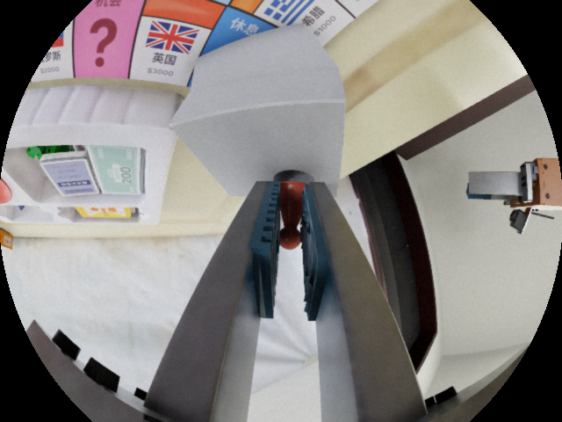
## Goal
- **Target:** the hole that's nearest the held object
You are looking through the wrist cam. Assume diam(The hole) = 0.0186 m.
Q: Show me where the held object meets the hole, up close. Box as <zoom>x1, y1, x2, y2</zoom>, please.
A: <zoom>230, 120, 390, 280</zoom>
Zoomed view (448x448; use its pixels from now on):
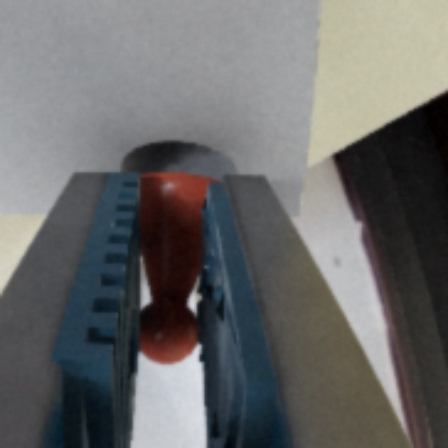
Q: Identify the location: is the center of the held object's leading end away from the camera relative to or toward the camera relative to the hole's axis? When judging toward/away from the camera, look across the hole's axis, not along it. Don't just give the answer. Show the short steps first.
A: Leading end at [179, 188], hole at [179, 174]
Gap along the axis ≈ 3.7 mm
Pushed straight in, it lands at [181, 168]
Its miss has a component of 6.7 px toward the camera
Scale that way ≈ 3.31 px/mm
Offset = 6.7 / 3.31 = 2.0 mm
So: Toward
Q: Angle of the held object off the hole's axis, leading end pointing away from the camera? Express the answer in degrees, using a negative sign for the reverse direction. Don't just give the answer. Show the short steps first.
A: If it were straight, the held object would be seen about 61° from end-on
It's seen about 74° from end-on
Its back end leans 74 - 61 = 13° away from the camera, so its leading end points toward the camera
So: -13
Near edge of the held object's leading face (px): [181, 171]
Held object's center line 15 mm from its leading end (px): [170, 287]
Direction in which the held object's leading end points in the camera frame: [0.10, -0.98, 0.15]
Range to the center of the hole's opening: 8.6 cm
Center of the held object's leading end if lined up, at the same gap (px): [177, 194]
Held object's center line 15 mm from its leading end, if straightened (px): [171, 281]
